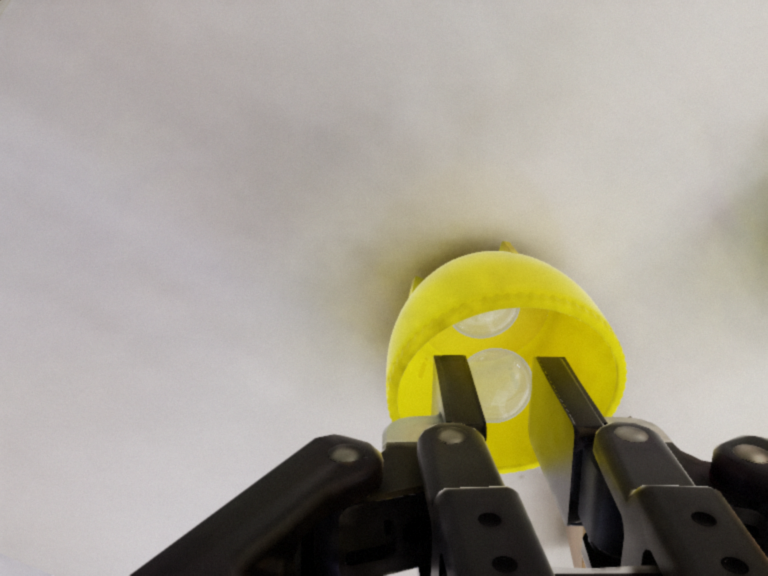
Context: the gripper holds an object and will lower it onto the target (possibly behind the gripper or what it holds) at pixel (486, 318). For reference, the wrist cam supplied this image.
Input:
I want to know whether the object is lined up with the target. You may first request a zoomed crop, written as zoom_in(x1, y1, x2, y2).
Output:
zoom_in(400, 270, 570, 440)
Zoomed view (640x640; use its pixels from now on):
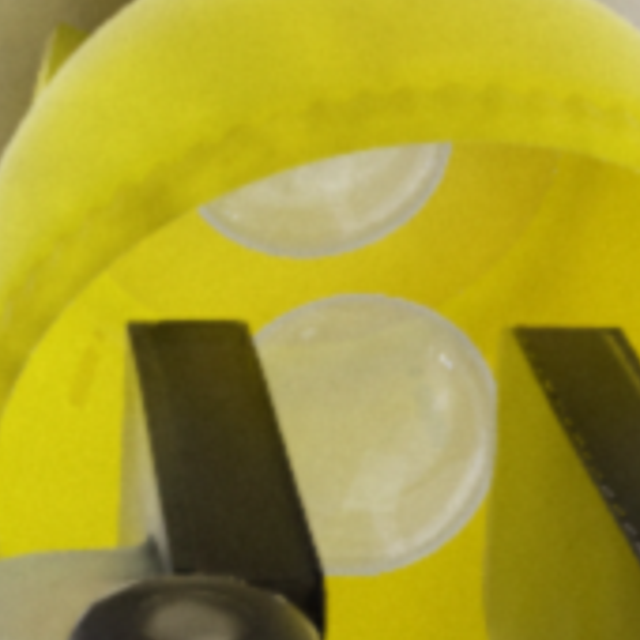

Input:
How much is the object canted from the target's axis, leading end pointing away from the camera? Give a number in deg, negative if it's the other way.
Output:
9
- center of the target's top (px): [326, 184]
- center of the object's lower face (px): [345, 414]
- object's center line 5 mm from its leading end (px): [358, 459]
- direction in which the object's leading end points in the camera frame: [-0.02, -0.45, 0.89]
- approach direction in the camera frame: [-0.06, -0.58, 0.81]
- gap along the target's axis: 22.6 mm
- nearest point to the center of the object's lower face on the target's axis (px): [388, 401]
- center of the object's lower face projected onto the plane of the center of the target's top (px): [288, 196]
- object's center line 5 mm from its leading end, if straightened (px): [360, 469]
